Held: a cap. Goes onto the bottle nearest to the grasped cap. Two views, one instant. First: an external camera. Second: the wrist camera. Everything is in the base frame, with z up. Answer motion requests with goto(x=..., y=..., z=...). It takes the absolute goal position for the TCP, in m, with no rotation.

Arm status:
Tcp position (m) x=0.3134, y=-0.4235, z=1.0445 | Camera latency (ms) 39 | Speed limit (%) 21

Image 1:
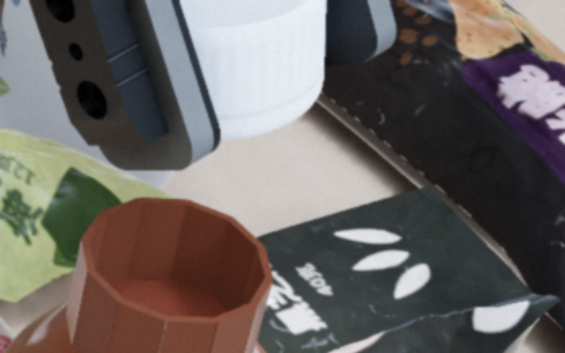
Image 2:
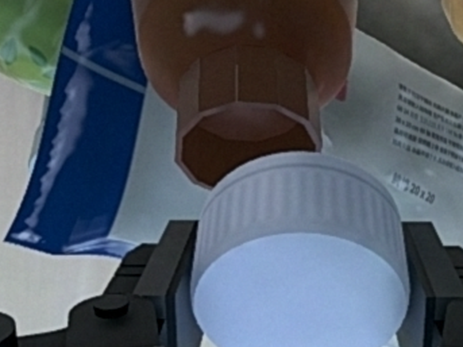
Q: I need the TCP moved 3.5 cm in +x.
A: goto(x=0.3484, y=-0.4235, z=1.0445)
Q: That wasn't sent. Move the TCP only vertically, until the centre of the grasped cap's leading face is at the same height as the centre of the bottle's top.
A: goto(x=0.3134, y=-0.4235, z=1.0176)
